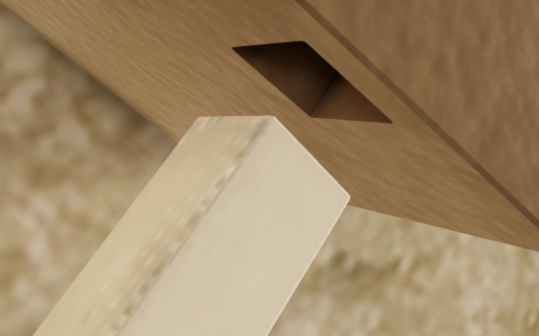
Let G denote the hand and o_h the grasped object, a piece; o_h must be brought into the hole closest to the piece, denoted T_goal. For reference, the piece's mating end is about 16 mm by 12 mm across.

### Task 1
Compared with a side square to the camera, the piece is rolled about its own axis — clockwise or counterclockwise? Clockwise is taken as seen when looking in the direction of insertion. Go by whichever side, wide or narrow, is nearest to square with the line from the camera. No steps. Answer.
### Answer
clockwise
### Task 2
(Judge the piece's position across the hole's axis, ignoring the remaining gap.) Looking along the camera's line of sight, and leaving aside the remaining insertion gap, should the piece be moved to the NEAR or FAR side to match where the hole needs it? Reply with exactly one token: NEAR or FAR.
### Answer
FAR
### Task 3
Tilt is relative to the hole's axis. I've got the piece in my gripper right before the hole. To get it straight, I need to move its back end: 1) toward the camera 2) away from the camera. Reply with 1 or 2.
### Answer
2
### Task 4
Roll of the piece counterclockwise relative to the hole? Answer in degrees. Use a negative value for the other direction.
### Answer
0
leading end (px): [273, 150]
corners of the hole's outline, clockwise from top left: [230, 47], [304, 40], [394, 123], [310, 117]
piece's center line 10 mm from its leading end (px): [213, 235]
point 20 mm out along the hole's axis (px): [196, 245]
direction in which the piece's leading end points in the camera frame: [0.55, -0.77, 0.32]
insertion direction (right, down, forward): [0.55, -0.80, 0.24]
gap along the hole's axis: 8.8 mm
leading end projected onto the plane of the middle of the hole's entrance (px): [322, 77]
